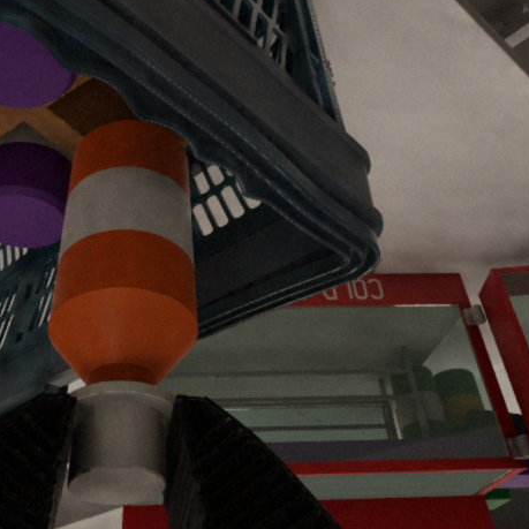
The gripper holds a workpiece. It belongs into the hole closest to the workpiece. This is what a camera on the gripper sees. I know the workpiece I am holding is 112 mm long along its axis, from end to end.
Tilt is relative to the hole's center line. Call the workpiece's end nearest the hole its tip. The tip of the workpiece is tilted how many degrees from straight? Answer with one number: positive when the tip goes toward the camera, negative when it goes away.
-7°
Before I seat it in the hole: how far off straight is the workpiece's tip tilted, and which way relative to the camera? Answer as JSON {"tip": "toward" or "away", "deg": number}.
{"tip": "away", "deg": 7}
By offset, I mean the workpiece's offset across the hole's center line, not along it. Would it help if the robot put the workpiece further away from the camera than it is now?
Yes
